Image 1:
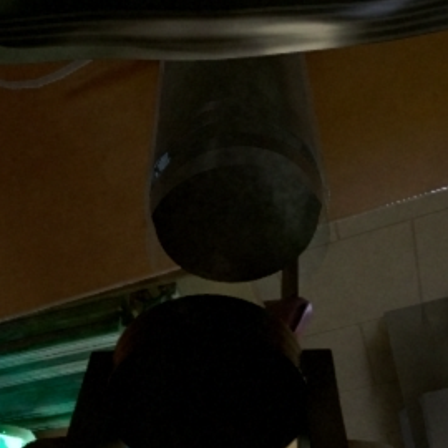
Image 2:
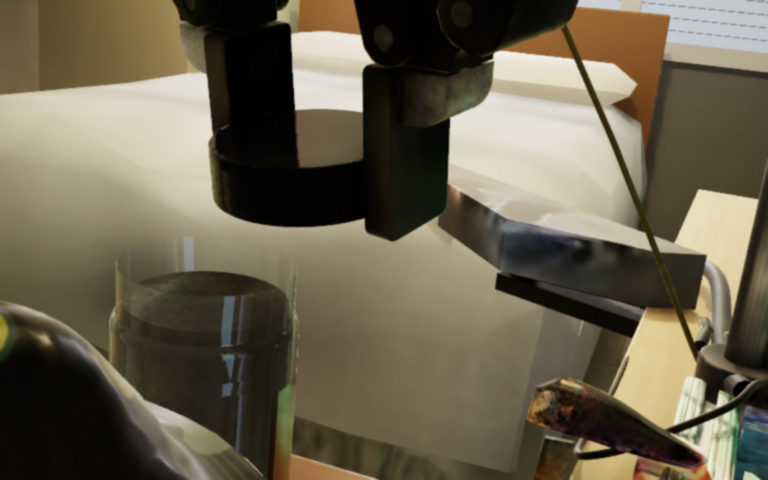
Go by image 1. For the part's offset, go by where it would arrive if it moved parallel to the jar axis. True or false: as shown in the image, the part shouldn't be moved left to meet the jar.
True

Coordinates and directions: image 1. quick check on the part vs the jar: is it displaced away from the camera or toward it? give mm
away from the camera, 23.9 mm

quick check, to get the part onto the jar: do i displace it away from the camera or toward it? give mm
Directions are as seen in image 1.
toward the camera, 23.9 mm

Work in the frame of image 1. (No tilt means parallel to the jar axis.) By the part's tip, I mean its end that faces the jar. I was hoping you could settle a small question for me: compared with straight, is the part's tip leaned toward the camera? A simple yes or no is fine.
No
